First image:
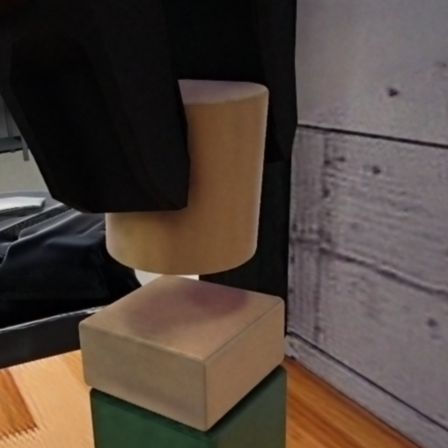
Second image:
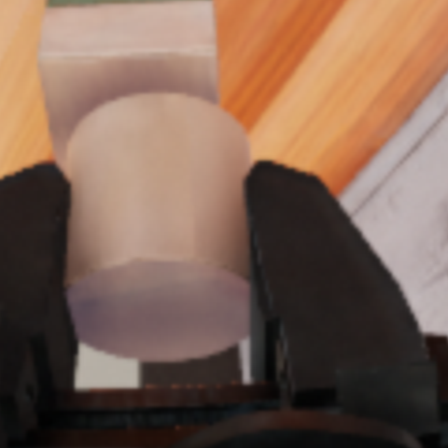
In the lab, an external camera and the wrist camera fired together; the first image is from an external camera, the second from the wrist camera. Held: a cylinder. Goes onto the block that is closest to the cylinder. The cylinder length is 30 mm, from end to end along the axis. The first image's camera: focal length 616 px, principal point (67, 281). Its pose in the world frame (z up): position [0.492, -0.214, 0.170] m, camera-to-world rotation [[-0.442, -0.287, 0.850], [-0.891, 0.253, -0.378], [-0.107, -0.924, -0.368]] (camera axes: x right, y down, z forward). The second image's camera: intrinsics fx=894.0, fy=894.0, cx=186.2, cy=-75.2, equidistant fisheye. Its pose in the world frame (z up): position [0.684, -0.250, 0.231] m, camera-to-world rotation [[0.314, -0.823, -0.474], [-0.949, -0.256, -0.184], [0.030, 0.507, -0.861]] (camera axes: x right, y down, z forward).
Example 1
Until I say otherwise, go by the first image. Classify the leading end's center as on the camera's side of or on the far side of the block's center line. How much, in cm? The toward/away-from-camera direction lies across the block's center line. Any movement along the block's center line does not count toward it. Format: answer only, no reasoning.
0.54 cm to the far side
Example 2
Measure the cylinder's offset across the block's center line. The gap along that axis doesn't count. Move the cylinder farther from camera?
No
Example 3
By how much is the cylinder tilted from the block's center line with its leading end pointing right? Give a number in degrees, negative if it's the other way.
-3
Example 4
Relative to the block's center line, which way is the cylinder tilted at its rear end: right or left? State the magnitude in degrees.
3° right
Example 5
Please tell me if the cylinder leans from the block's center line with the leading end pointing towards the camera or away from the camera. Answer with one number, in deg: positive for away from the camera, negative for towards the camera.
2
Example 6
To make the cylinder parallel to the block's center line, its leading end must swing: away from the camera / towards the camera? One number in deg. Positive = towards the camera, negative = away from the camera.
2
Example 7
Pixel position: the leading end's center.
(179, 246)
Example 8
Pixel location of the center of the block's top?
(180, 308)
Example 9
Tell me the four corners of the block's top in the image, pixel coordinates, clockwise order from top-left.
(75, 320), (163, 271), (286, 296), (205, 360)
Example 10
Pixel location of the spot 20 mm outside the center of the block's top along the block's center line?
(176, 210)
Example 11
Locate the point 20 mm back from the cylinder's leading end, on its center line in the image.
(182, 145)
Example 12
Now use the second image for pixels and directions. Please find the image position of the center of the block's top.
(132, 120)
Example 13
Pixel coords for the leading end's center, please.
(159, 153)
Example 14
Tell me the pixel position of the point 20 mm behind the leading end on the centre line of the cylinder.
(160, 257)
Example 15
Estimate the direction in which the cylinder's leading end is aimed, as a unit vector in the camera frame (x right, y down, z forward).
[-0.03, -0.57, 0.82]
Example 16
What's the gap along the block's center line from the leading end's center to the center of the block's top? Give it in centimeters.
1.11 cm
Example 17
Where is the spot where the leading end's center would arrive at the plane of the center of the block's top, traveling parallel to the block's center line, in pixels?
(158, 107)
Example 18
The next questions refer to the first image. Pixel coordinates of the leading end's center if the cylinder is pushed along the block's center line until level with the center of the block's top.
(181, 297)
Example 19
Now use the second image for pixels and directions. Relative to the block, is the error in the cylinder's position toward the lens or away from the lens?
Toward the lens
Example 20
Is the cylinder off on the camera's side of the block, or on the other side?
the camera's side
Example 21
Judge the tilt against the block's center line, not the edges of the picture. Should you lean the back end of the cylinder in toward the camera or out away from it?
toward
